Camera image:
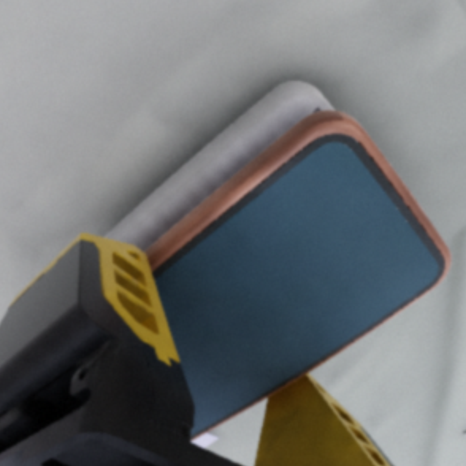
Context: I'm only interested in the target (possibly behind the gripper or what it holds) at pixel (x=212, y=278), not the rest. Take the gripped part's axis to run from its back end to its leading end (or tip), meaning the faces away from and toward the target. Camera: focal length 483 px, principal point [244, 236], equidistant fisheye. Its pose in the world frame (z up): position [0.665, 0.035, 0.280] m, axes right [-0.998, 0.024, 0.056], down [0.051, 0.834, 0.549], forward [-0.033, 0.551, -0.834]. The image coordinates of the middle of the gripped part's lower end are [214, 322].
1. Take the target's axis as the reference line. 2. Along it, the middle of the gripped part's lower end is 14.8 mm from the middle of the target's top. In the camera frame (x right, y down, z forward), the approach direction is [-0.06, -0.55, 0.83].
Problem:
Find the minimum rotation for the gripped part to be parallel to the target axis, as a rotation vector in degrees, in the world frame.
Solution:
[1, 4, 0]
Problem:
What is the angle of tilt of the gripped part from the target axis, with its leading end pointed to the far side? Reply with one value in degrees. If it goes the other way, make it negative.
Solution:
-1
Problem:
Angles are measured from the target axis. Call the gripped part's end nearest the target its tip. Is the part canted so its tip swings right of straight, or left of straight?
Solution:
Left
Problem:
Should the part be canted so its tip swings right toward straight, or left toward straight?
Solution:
Right
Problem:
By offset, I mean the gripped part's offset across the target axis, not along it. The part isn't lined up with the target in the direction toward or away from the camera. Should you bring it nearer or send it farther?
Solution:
Nearer
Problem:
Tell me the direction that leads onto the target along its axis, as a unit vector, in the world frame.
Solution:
[0.00, 0.00, -1.00]
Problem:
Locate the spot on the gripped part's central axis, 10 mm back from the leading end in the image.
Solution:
[216, 342]
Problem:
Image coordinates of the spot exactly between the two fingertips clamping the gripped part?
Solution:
[216, 324]
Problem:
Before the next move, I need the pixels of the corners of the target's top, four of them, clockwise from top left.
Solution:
[41, 323], [309, 94], [411, 222], [151, 395]
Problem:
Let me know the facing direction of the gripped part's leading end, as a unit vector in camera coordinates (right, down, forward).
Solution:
[-0.12, -0.56, 0.82]
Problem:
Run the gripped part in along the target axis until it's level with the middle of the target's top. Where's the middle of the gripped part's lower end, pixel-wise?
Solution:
[214, 296]
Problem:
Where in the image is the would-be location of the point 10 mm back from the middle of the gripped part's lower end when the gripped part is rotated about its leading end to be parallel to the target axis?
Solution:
[215, 342]
